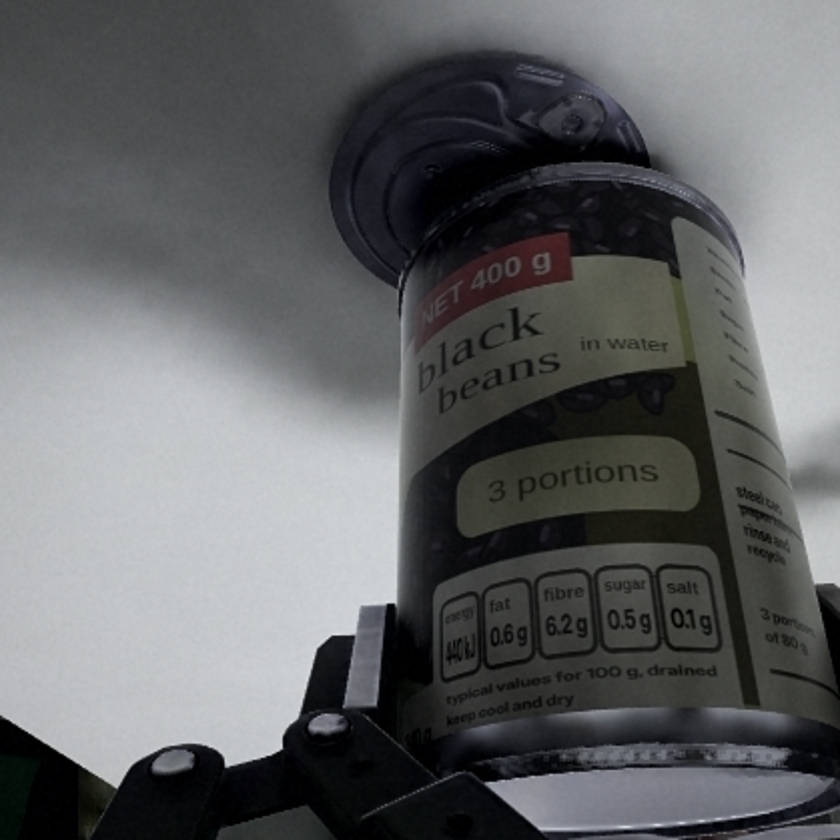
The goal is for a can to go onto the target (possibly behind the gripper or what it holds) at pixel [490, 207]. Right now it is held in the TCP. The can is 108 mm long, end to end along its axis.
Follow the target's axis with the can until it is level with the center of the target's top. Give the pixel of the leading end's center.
[563, 258]

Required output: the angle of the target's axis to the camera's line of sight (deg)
43°

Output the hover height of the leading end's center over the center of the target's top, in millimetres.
11.8 mm

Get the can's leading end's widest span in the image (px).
347 px

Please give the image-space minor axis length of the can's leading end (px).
232 px

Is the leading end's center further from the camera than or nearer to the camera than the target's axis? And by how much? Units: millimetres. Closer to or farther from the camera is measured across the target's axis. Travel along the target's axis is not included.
Further, 17.2 mm

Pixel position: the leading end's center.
[567, 298]

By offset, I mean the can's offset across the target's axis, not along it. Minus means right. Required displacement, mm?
15.2 mm

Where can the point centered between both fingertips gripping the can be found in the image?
[587, 628]

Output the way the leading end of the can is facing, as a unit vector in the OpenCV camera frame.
[-0.02, -0.88, 0.48]

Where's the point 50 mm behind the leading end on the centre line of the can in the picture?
[587, 497]

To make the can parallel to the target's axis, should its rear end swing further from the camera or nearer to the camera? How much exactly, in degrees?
0°

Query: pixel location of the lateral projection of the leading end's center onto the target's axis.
[492, 249]
